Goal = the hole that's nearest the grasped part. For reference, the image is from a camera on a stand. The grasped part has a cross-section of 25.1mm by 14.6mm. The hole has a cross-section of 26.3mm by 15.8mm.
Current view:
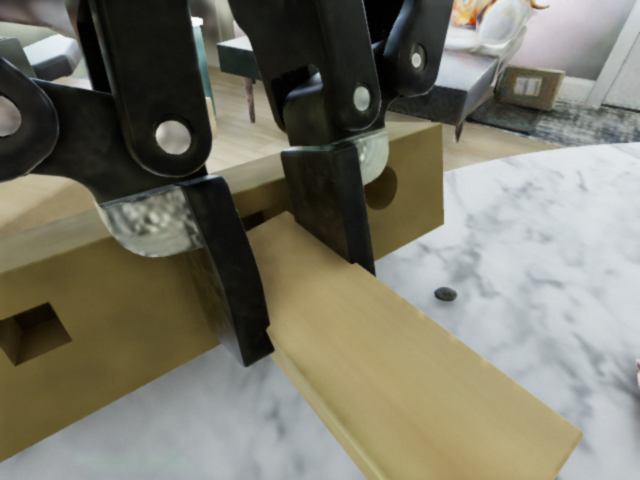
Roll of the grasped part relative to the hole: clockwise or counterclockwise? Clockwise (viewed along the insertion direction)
counterclockwise
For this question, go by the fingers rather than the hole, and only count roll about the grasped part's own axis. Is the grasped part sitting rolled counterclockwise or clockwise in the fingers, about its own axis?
counterclockwise
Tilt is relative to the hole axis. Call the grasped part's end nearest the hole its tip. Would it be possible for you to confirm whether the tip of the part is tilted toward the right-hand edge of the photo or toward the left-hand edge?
It is tilted toward the left-hand edge.
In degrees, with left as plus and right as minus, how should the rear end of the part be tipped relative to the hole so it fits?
+5.3°
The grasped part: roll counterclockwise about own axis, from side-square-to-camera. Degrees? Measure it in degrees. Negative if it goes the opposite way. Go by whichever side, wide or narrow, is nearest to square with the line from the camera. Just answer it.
-20.8
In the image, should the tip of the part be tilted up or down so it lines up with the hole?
down
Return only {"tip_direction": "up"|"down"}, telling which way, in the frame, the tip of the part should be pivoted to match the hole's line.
{"tip_direction": "down"}
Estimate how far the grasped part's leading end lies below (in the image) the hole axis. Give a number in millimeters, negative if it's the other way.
0.6
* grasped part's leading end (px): [253, 250]
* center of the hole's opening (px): [246, 244]
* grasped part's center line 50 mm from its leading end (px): [387, 382]
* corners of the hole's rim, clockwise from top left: [192, 236], [280, 203], [291, 250], [211, 287]
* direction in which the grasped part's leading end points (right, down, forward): [-0.62, -0.47, 0.63]
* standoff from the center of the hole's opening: 4.3 mm
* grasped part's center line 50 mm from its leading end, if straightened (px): [378, 341]
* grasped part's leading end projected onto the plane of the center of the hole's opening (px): [247, 246]
